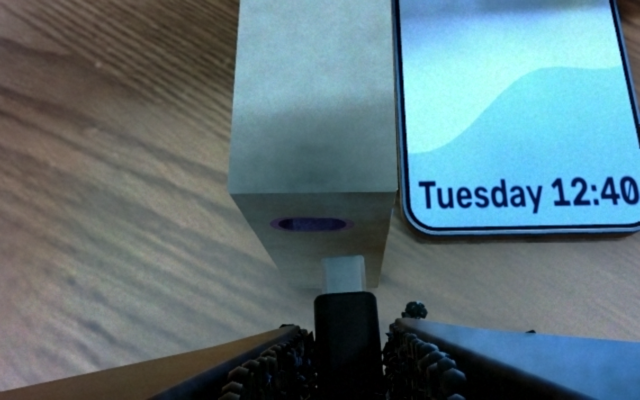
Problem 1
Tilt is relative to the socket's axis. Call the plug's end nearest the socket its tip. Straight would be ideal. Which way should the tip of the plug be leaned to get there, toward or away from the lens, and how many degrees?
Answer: Toward the lens, 5.7°

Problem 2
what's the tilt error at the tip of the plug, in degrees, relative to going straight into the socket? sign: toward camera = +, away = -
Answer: -5.7°

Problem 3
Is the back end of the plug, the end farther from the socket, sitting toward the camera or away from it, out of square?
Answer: Toward the camera

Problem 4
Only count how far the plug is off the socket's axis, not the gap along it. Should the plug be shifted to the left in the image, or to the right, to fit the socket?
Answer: It should be shifted to the left.

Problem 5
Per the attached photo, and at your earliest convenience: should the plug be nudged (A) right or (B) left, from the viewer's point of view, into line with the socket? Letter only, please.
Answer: B

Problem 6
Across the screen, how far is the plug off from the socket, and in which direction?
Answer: 6 mm to the right

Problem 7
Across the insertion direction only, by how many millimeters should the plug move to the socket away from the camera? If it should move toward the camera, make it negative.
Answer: -3 mm

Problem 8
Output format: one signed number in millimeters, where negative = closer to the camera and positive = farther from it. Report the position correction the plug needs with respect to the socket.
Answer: -3

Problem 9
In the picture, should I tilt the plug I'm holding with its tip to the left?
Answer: No

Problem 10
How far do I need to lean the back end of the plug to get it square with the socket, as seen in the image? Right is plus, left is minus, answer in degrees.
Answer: -3.5°

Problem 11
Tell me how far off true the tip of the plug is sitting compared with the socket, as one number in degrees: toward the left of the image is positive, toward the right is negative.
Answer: 3.5°
